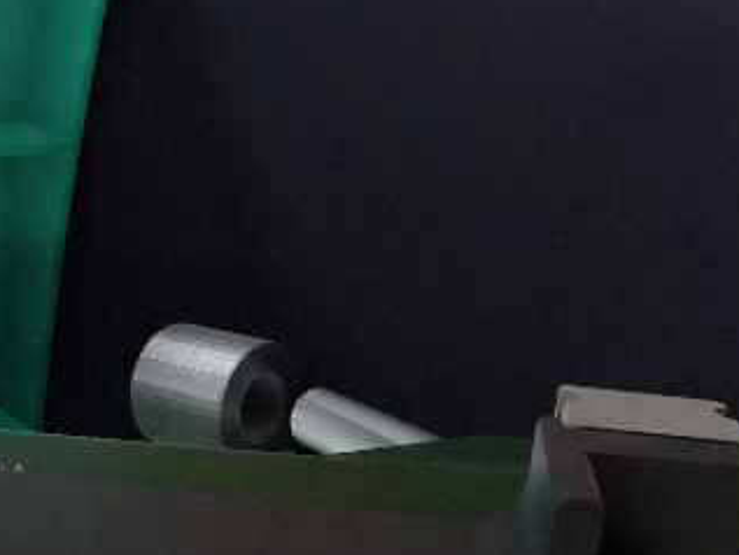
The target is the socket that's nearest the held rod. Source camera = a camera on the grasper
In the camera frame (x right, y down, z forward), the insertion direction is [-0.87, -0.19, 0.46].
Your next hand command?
Swing the held rod's tail end 7.1° toward the top of the picture and 12.1° away from the viewer, pivoting on its leading end. Move the held rod 1 mm toward the bottom of the picture and 4 mm toward the viewer. Then guide it straight in.
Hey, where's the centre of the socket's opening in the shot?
(263, 407)
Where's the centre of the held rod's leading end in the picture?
(310, 415)
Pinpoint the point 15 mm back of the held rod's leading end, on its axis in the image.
(370, 442)
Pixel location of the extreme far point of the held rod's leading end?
(331, 421)
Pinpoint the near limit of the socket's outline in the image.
(241, 401)
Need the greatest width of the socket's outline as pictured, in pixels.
71 px
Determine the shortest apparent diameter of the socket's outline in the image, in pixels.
43 px
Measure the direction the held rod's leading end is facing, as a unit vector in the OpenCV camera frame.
[-0.72, -0.27, 0.63]
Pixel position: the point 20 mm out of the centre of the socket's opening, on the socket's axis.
(361, 432)
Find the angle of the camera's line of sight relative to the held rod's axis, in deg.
43.0°
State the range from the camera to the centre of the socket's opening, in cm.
18.3 cm
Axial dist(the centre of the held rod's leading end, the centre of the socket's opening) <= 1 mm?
no
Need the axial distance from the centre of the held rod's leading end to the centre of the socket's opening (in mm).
7 mm
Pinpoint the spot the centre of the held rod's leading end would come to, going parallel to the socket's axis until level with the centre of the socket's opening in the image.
(279, 406)
